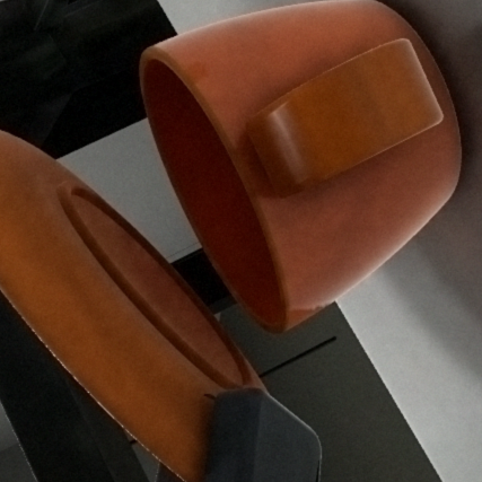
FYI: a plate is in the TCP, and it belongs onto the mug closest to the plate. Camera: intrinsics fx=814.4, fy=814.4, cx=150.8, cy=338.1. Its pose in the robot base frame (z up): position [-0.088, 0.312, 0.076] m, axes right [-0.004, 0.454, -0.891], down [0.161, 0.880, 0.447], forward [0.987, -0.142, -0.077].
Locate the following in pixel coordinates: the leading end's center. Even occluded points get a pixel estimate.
[164, 283]
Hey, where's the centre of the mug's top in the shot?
[207, 198]
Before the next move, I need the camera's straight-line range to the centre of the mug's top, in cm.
15.8 cm
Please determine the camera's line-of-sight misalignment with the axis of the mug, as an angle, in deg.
77.8 degrees
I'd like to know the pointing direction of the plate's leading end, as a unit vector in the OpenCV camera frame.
[0.73, -0.65, -0.21]
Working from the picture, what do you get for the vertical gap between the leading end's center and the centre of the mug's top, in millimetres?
15.1 mm
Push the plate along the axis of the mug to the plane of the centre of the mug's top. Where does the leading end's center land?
[235, 248]
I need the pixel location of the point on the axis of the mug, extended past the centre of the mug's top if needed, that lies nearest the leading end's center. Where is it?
[137, 232]
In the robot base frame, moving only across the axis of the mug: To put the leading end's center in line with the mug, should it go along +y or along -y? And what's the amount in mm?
-y, 11.2 mm
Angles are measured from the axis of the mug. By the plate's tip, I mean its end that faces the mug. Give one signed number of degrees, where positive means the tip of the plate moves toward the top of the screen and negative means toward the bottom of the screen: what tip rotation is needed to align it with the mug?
-16.1
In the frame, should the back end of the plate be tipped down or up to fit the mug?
up
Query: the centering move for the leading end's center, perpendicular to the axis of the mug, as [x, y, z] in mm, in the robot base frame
[0.4, -11.2, 0.0]
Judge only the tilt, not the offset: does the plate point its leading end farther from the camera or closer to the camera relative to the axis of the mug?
closer
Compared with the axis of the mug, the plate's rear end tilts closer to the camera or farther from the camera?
farther
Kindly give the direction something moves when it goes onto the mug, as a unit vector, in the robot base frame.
[0.00, 0.00, -1.00]
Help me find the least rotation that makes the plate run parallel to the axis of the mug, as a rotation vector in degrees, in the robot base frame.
[12, -18, 0]
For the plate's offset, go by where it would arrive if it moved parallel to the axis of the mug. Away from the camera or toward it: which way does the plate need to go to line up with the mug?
away
